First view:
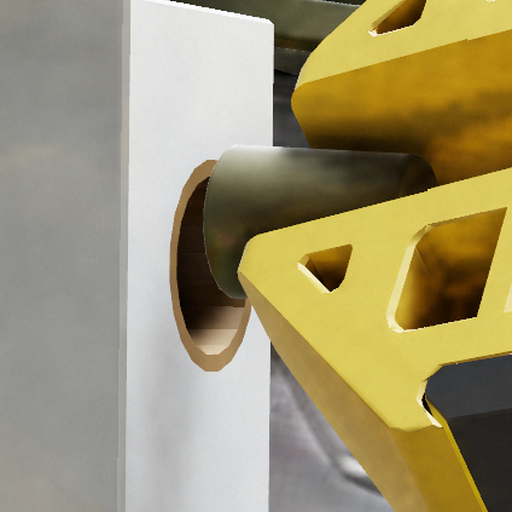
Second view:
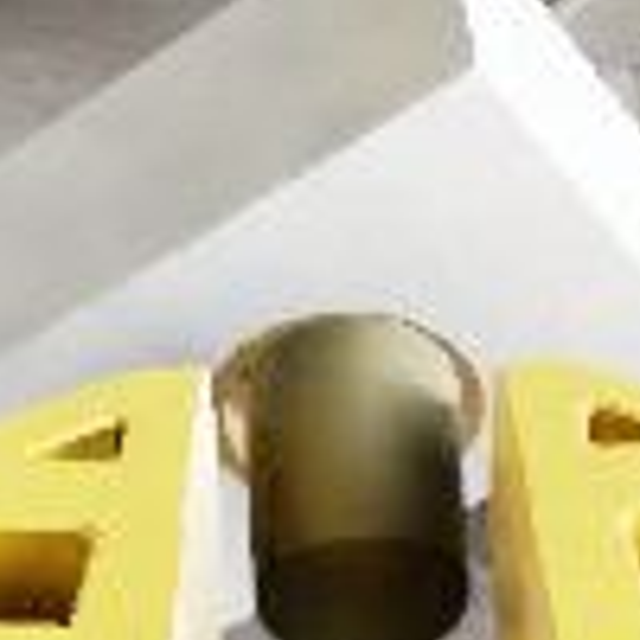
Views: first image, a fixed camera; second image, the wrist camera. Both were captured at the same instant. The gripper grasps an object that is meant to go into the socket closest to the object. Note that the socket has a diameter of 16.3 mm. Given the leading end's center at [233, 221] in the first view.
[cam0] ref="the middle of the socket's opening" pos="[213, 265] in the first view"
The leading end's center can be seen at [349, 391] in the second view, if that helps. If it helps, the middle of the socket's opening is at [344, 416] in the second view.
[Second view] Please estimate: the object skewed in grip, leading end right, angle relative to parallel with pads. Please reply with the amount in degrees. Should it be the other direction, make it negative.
-1

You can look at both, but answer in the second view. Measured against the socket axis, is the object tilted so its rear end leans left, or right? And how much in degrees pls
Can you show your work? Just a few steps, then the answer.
Leading end at [349, 391]
10 mm back along its center line: [356, 504]
If it were straight, that would be at [358, 504]
The difference has a component of 2.5 px left
At about 16.71 px/mm, that's 2.5 / 16.71 = 0.1 mm
Its rear end leans asin(0.1 / 10) = 1° that way, so its leading end points right
Answer: 1° left

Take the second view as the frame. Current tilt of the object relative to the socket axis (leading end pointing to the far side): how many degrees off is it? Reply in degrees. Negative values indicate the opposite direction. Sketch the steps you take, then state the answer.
Leading end at [349, 391]
10 mm back along its center line: [356, 504]
If it were straight, that would be at [358, 504]
The difference has a component of 0.3 px to the near side
At about 10.98 px/mm, that's 0.3 / 10.98 = 0.0 mm
Its rear end leans asin(0.0 / 10) = 0° that way
Answer: 0

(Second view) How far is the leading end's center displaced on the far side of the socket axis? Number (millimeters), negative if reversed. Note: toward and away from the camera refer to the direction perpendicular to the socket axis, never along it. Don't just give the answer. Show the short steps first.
The second view: leading end at [349, 391], socket at [344, 416]
The first view: leading end at [233, 221], socket at [213, 265]
Let g be the gap along the axis, d the offset away from the second view's camera, and s the offset to the right in the second view
s ≈ 0.5 mm
In the second view it looks -1.6 mm out along the axis: 0.7 g + 0.71 d = -1.6
In the first view it looks 1.8 mm out along the axis: 0.91 g + 0.34 d + 0.23 s = 1.8
Solving: g = 4.3 mm, d = -6.5 mm
Answer: -6.5
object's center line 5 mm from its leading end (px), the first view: [284, 222]
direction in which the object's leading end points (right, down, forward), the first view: [-0.91, -0.02, 0.42]
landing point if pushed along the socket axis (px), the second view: [346, 349]
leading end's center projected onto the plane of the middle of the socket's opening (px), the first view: [191, 221]

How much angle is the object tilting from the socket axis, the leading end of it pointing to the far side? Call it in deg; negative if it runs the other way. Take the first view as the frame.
1
